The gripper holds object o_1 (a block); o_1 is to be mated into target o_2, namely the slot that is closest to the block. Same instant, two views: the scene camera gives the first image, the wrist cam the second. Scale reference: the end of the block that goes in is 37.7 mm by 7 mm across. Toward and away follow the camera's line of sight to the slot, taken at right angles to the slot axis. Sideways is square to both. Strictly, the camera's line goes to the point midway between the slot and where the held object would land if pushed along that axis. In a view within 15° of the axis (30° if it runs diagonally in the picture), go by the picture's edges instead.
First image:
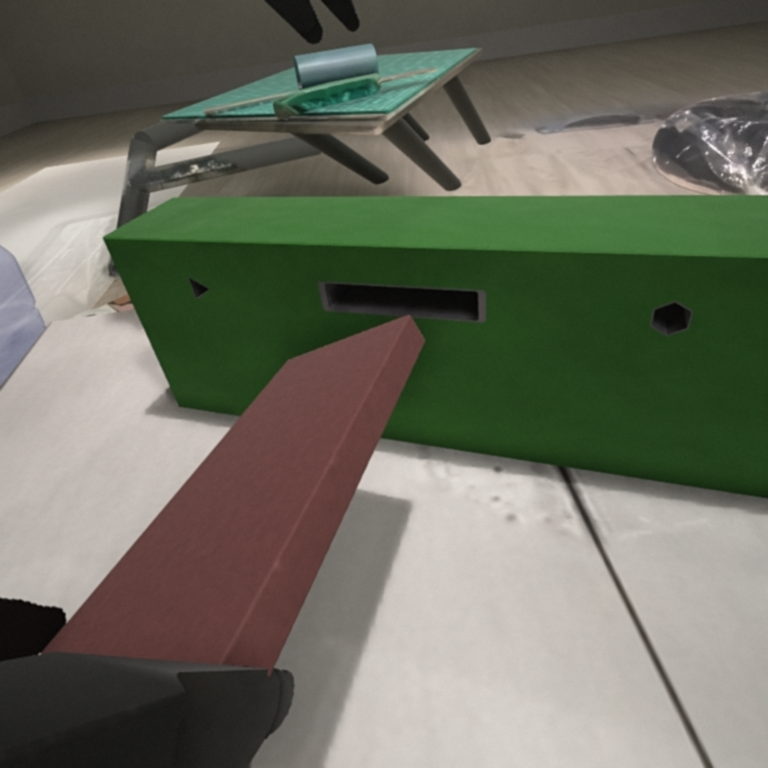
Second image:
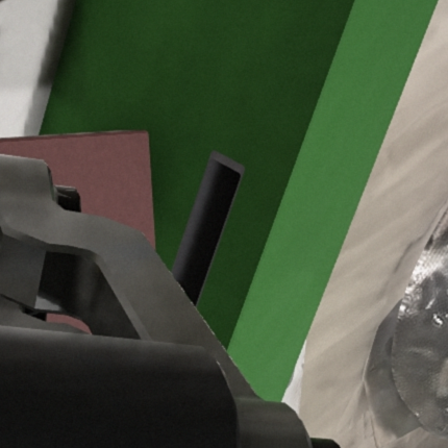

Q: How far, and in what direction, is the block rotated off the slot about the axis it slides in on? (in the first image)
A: 25 degrees counterclockwise
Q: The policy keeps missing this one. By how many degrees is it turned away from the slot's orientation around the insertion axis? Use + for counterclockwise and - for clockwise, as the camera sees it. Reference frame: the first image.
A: 25°
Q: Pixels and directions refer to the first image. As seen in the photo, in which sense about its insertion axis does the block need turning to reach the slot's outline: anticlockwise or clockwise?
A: clockwise
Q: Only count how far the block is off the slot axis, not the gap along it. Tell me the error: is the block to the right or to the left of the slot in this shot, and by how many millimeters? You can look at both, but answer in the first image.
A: To the left, 3 millimeters
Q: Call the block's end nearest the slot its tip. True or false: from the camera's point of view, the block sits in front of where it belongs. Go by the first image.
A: False
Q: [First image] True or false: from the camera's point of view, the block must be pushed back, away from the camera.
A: False
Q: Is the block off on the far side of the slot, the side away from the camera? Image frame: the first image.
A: Yes
